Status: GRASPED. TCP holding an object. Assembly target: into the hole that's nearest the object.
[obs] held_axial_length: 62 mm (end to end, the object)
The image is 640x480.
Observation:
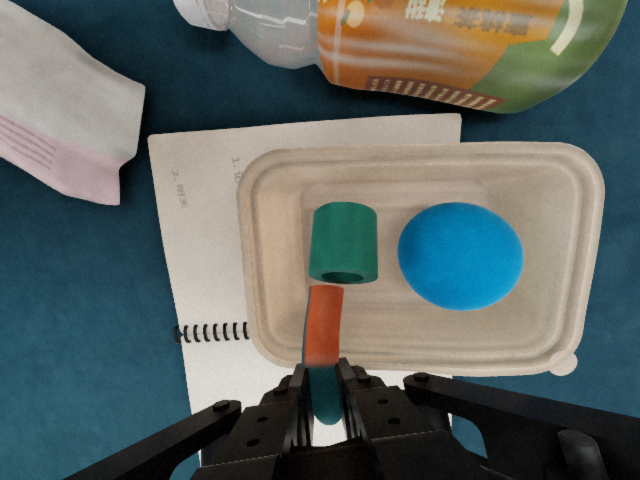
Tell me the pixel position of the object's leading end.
(326, 287)
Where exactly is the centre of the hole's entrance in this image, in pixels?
(342, 277)
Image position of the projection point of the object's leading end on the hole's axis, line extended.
(342, 283)
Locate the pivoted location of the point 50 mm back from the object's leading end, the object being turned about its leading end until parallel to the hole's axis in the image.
(320, 394)
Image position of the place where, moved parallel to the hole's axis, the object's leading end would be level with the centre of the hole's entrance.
(326, 281)
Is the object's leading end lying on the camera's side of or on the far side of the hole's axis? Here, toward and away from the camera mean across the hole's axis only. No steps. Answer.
Far side
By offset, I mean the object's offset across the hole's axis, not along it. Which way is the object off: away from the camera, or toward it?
away
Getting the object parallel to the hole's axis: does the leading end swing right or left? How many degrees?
Right, 1 degree
